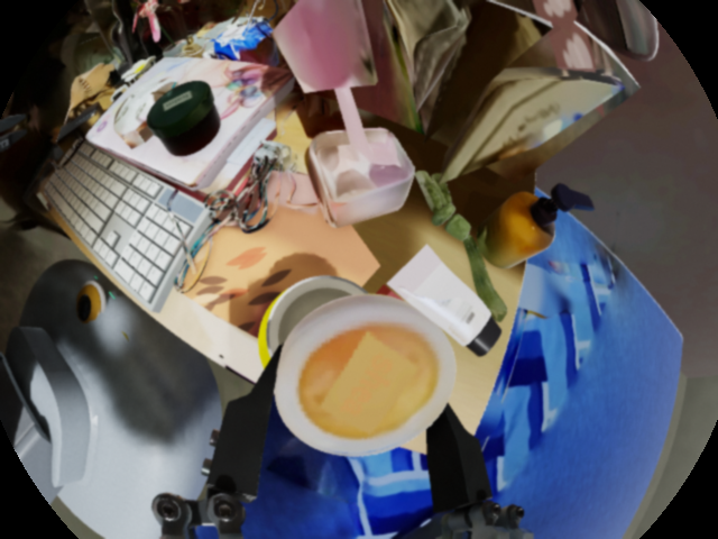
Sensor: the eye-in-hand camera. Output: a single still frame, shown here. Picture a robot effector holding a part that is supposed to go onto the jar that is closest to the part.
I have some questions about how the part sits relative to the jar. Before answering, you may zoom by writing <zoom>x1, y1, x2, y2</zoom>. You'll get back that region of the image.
<zoom>200, 190, 520, 510</zoom>
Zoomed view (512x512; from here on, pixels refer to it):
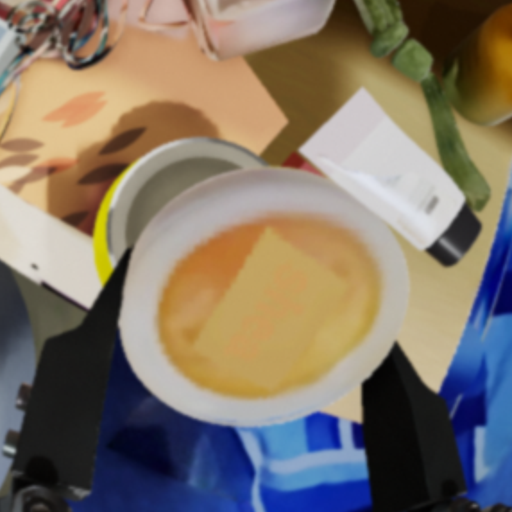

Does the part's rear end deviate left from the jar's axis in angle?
no

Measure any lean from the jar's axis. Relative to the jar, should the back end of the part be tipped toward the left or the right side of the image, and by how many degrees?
Toward the left side, 6 degrees

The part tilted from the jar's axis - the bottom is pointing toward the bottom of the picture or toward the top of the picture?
up

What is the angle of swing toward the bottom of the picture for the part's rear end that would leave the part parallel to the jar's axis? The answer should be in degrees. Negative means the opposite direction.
-26

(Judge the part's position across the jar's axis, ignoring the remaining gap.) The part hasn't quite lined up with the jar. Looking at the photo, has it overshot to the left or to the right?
It has overshot to the right.

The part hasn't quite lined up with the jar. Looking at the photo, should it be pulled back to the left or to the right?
It should be pulled back to the left.

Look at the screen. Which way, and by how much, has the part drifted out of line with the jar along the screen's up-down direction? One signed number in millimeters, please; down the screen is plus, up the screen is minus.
+16.9 mm

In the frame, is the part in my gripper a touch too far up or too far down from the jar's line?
down

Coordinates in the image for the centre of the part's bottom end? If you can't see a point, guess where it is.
[260, 295]

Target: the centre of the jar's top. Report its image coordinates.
[201, 232]

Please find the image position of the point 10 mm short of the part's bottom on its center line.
[269, 316]

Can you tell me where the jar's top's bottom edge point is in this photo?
[201, 329]

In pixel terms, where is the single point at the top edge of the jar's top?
[203, 136]

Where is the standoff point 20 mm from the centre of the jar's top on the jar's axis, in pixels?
[199, 230]

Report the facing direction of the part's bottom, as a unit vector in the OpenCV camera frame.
[-0.18, -0.17, 0.97]

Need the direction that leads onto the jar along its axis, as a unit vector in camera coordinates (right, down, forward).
[-0.09, 0.27, 0.96]

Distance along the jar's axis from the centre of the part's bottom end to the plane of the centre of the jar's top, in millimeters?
Unclear when looking along the axis: probably 18 to 33 mm. A side view would help.

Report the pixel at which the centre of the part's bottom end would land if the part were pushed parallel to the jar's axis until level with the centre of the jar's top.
[252, 286]
